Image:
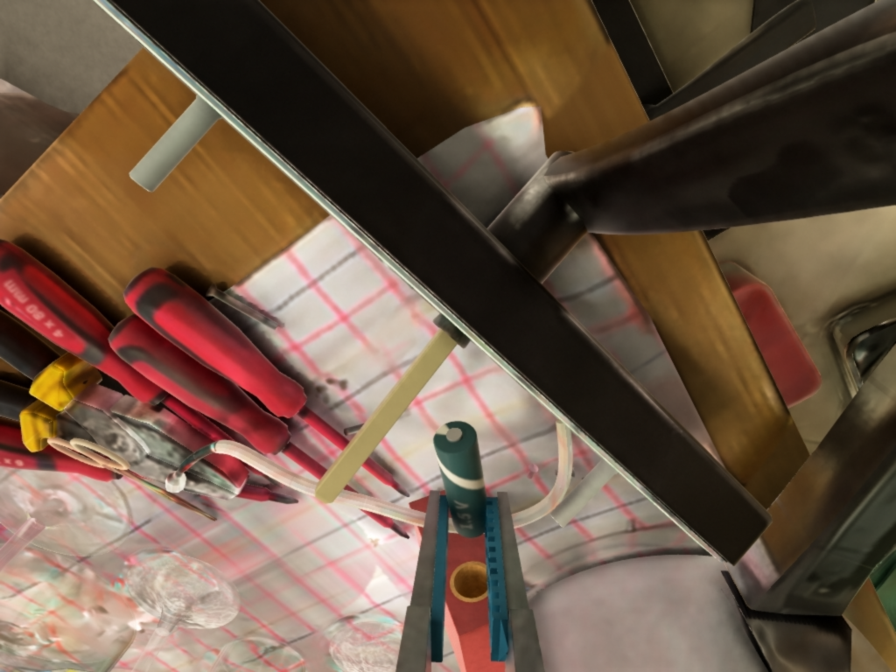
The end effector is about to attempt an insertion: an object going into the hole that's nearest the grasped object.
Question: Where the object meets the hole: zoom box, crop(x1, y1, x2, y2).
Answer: crop(310, 340, 580, 610)
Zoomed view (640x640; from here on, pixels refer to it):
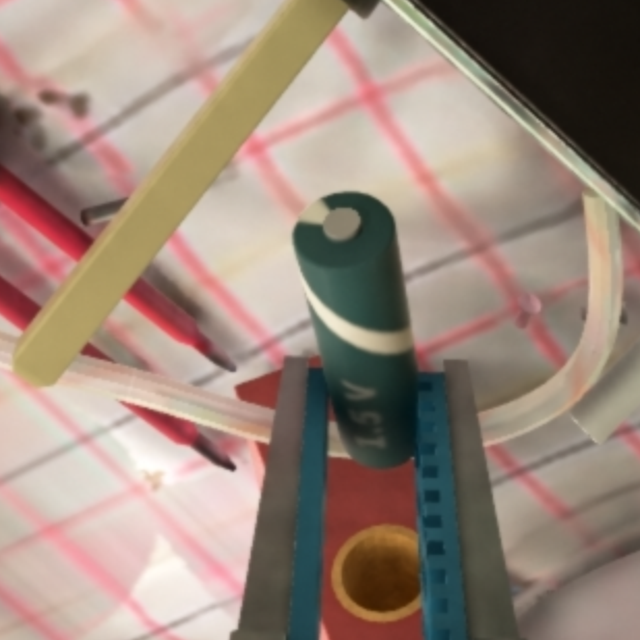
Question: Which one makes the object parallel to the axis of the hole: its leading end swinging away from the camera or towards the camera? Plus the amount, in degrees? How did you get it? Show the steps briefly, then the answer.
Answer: Leading end at (383, 429)
30 mm back along its center line: (359, 307)
If it were straight, that would be at (358, 277)
The difference has a component of 26.4 px towards the camera
At about 4.91 px/mm, that's 26.4 / 4.91 = 5.4 mm
Its tail end leans asin(5.4 / 30) = 10° that way, so its leading end points away from the camera
So: Towards, 10 degrees
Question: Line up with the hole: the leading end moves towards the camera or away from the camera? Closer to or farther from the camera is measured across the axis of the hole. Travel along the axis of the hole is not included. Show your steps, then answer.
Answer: Leading end at (383, 429), hole at (384, 571)
Gap along the axis ≈ 35.6 mm
Pushed straight in, it lands at (409, 582)
Its miss has a component of 15.9 px towards the camera
Scale that way ≈ 5.4 px/mm
Offset = 15.9 / 5.4 = 2.9 mm
So: Away
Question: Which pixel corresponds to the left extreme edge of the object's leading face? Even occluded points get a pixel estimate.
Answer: (340, 438)
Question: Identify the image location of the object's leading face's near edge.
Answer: (391, 470)
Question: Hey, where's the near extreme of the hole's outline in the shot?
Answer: (391, 611)
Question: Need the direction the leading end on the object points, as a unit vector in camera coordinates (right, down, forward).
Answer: [0.14, 0.79, 0.60]
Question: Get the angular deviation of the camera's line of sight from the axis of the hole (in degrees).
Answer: 37 degrees
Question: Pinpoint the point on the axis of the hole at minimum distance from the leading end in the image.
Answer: (356, 419)
